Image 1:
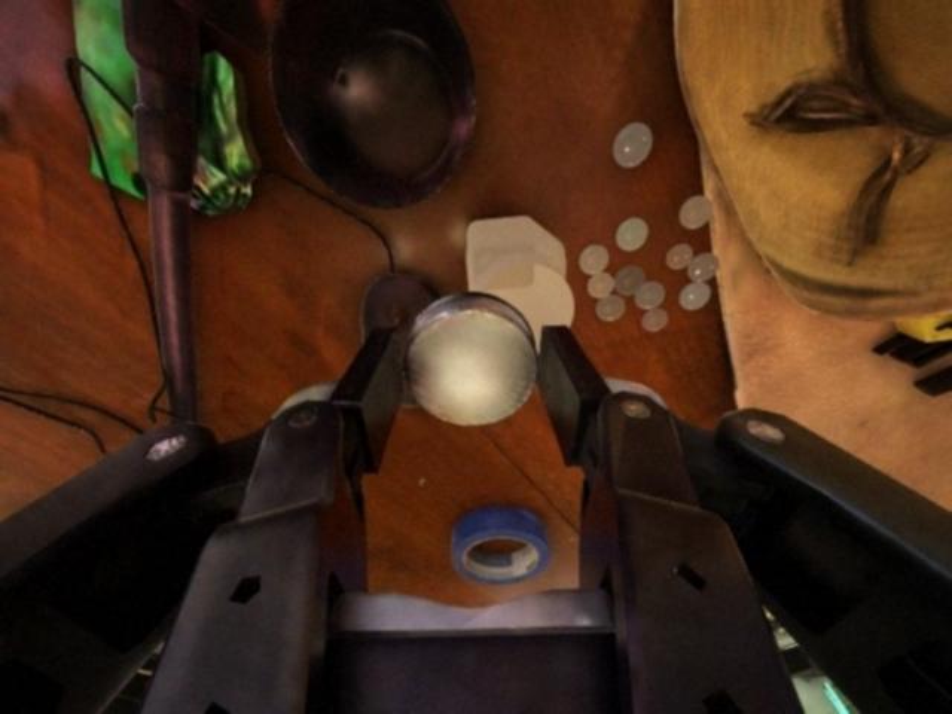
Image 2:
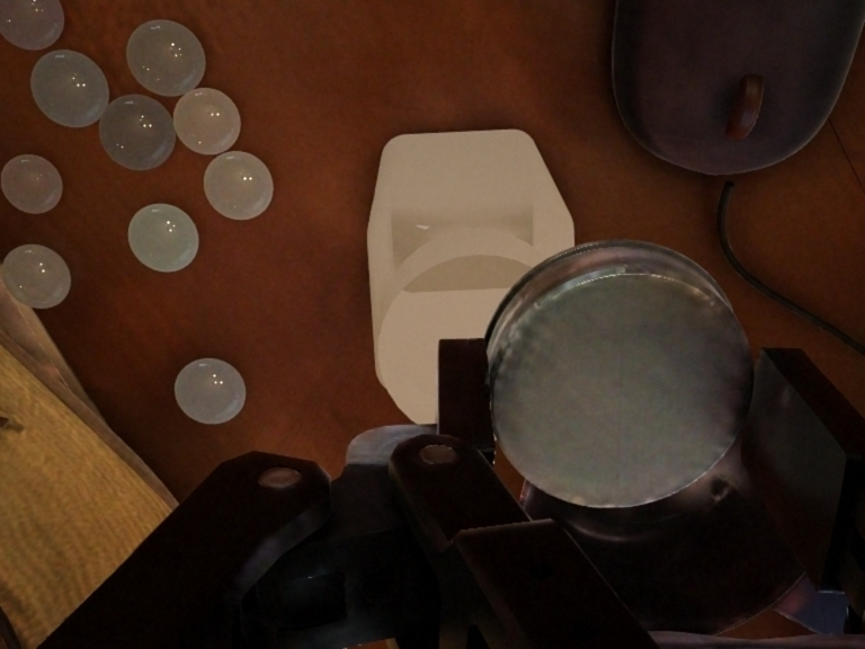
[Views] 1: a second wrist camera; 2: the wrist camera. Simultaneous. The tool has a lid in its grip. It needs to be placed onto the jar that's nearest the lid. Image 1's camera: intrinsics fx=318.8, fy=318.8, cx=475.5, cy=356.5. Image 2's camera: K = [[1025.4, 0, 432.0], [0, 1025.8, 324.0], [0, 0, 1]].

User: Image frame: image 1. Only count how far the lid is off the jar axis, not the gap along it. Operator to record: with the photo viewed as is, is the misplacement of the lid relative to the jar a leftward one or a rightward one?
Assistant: Leftward
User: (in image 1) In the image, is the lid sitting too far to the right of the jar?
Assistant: No
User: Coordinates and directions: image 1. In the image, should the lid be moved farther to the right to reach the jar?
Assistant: Yes
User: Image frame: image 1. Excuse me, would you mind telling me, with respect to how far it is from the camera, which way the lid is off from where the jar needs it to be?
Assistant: Too far from the camera
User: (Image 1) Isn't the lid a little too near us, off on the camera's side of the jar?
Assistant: No
